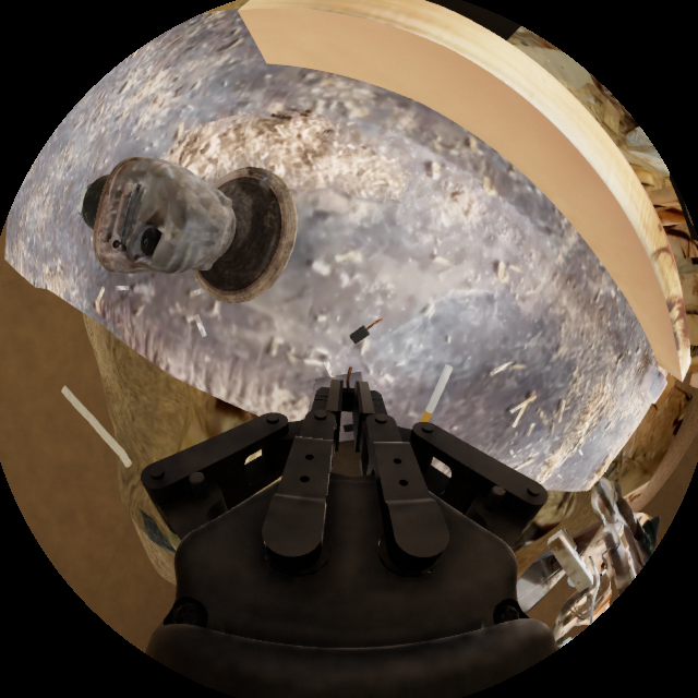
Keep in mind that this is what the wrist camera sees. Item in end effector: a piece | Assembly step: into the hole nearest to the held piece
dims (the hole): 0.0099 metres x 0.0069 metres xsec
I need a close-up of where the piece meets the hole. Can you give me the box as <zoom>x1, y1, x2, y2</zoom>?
<zoom>300, 350, 410, 460</zoom>
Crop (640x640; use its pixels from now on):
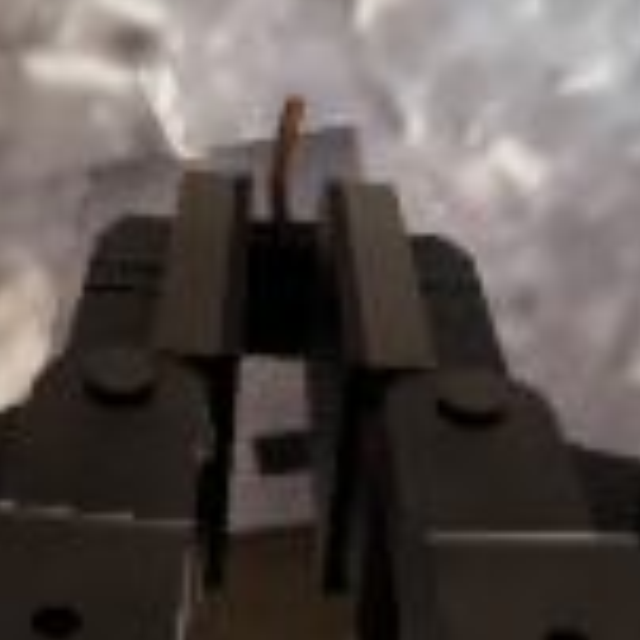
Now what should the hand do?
Swing the piece's rear end 14.9 degrees left and 5.4 degrees farther from the camera, pivoting on its leading end. Shift the piece 3.0 mm closer to the camera. Then slide it straight in.
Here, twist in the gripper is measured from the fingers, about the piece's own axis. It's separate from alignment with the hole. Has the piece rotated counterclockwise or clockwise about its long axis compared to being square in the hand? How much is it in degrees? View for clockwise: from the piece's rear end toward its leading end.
Hard to tell from this view: probably between 5.0 degrees clockwise and 27.0 degrees counterclockwise. A closer look or another angle would help.
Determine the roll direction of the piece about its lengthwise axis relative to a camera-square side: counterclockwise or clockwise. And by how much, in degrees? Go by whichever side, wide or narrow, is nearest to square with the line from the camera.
Hard to tell from this view: somewhere between 8.0 degrees clockwise and 23.0 degrees counterclockwise. A closer look or another angle would help.
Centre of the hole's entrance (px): [294, 451]
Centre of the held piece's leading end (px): [272, 344]
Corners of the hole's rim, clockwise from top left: [249, 437], [340, 424], [341, 465], [247, 478]
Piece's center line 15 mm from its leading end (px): [283, 224]
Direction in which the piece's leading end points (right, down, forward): [-0.08, 0.90, 0.43]
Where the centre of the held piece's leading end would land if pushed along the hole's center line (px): [294, 432]
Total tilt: 15.8 degrees
